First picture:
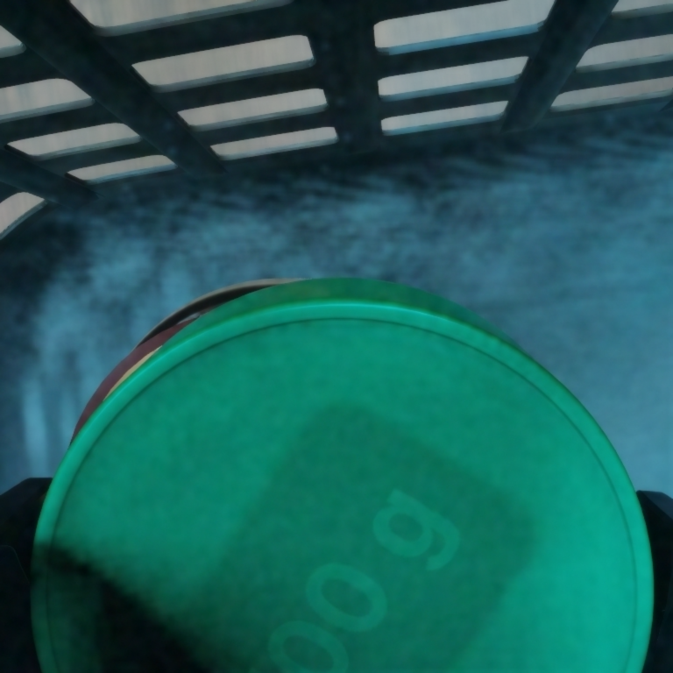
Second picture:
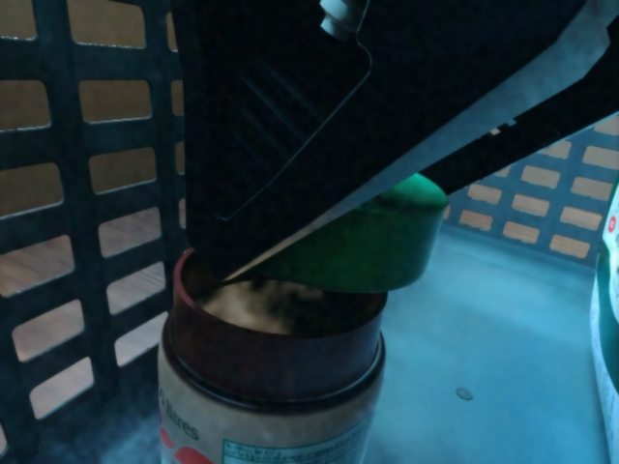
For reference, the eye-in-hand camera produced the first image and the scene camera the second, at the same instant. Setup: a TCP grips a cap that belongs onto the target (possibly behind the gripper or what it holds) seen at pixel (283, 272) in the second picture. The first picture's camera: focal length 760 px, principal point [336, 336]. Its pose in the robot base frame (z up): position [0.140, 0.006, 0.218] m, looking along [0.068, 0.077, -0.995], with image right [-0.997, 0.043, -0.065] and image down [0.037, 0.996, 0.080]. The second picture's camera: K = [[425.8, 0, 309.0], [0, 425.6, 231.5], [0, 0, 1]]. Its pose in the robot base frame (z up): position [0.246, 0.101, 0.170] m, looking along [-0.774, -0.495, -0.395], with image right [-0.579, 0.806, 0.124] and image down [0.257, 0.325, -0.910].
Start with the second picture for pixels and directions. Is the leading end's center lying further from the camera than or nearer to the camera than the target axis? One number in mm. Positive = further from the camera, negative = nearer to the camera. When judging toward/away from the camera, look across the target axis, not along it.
10
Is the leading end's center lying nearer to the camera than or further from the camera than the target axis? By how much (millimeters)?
10 mm further
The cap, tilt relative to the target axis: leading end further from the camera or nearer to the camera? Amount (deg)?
0°
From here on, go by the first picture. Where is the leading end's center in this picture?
[340, 534]
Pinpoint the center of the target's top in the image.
[259, 510]
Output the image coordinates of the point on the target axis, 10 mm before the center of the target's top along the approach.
[246, 534]
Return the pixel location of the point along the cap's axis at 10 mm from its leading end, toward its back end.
[340, 569]
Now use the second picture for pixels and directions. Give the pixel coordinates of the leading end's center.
[314, 229]
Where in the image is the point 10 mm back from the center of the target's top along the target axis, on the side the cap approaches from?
[287, 240]
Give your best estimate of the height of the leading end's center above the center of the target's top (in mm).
10
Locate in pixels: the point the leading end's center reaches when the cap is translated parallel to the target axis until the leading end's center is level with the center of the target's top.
[309, 259]
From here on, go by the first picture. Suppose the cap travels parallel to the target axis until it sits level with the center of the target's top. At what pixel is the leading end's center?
[344, 510]
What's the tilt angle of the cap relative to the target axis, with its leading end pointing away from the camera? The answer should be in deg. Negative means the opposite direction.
-3
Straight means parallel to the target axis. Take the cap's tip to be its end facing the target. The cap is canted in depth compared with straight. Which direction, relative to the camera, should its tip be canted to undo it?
Away from the camera
